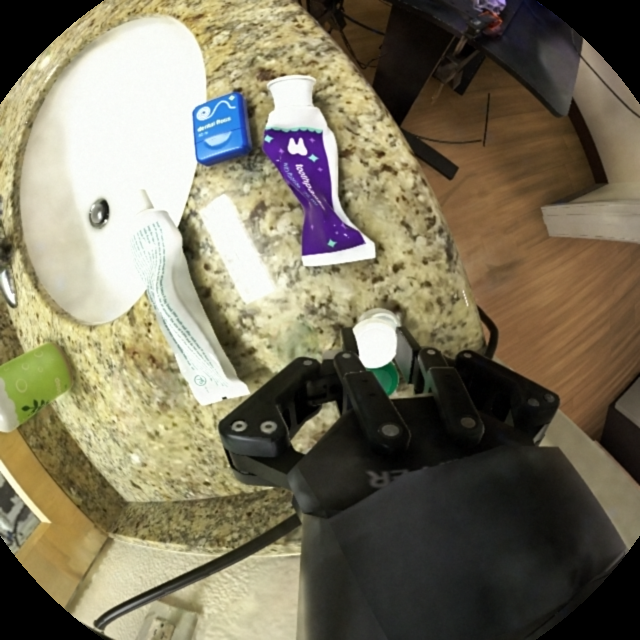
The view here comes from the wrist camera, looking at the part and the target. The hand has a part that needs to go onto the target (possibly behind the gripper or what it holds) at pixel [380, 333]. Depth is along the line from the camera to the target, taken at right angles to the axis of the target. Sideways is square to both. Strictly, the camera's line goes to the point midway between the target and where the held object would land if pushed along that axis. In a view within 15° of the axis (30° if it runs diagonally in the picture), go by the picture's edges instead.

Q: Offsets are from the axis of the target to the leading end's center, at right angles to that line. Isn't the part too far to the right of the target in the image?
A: No
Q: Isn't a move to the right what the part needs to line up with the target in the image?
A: Yes
